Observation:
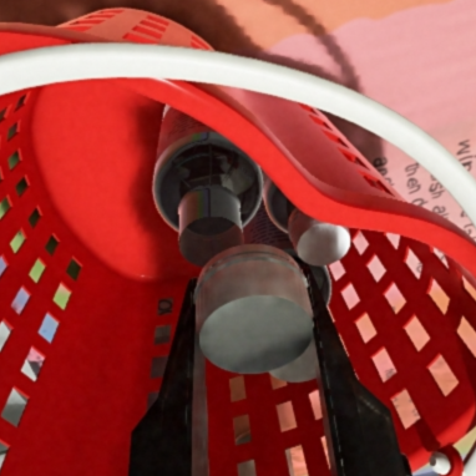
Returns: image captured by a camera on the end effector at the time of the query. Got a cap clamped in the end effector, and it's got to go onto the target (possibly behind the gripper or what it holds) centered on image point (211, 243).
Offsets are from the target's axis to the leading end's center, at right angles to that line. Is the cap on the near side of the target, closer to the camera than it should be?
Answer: Yes
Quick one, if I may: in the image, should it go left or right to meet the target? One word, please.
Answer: left
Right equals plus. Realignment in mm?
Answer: -10 mm
